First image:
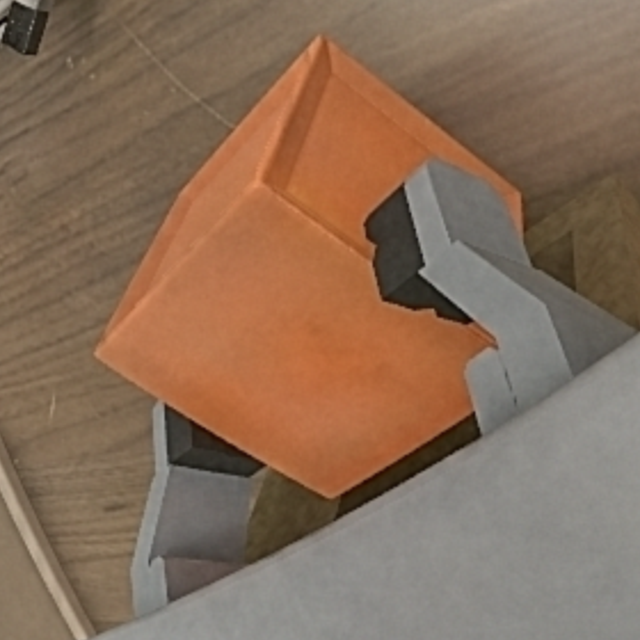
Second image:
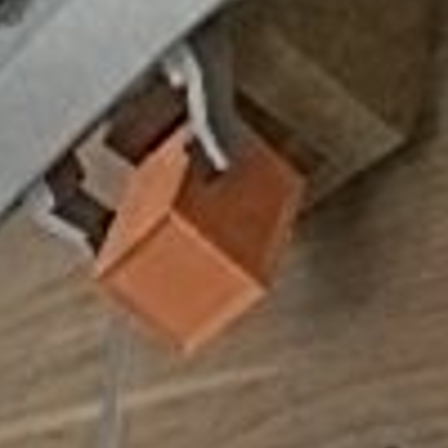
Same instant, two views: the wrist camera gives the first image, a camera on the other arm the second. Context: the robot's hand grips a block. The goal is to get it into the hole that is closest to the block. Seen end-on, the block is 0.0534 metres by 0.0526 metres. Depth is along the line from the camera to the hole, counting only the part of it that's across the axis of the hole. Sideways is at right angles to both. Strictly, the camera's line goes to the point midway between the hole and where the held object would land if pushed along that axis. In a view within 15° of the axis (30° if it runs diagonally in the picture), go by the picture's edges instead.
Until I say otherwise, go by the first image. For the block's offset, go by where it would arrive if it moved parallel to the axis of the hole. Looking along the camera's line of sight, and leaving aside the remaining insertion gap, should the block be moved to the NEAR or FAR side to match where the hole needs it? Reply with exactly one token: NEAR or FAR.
FAR

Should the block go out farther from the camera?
Yes

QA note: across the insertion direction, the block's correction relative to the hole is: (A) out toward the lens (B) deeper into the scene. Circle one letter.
B

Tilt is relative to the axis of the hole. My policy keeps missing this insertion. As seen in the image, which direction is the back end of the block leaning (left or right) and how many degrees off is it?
Left, 9 degrees

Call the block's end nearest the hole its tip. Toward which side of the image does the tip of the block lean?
Right

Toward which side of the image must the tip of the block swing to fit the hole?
Left
